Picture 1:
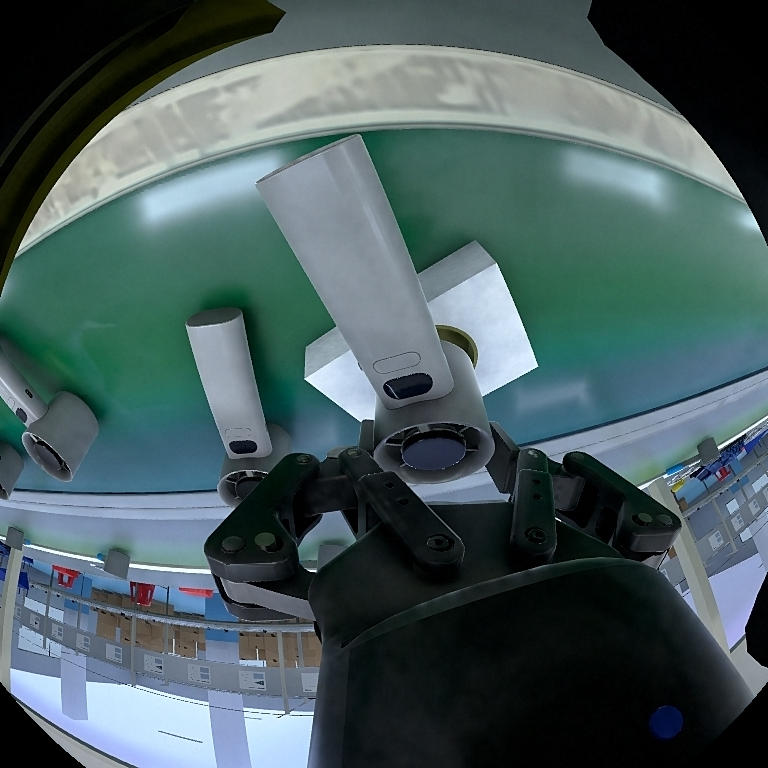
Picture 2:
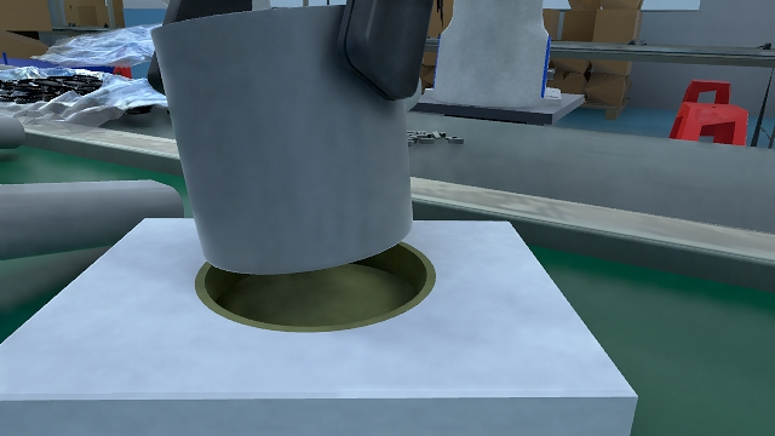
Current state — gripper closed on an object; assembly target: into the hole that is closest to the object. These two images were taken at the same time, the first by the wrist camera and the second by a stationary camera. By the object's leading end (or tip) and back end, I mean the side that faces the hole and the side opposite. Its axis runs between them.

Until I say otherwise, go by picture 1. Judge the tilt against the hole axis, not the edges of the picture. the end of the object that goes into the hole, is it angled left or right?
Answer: right
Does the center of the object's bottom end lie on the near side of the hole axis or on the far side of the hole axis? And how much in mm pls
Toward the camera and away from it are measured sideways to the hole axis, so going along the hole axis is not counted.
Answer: 3 mm to the near side
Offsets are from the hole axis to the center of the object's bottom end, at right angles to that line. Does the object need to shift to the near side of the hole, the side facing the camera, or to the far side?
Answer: far
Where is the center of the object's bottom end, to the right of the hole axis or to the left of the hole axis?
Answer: Left
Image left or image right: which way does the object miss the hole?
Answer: Image left
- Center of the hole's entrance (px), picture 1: (428, 367)
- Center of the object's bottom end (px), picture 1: (425, 375)
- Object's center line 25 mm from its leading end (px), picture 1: (429, 409)
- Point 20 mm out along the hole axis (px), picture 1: (436, 392)
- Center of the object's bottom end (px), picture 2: (310, 236)
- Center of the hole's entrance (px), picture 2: (318, 269)
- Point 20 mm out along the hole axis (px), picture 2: (316, 197)
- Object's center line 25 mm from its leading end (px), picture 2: (296, 142)
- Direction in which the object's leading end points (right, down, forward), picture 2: [0.10, 0.96, 0.27]
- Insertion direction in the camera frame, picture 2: [-0.02, 0.94, 0.33]
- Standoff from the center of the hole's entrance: 8 mm
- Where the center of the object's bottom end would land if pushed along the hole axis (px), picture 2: (311, 263)
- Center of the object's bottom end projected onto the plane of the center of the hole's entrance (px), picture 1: (422, 365)
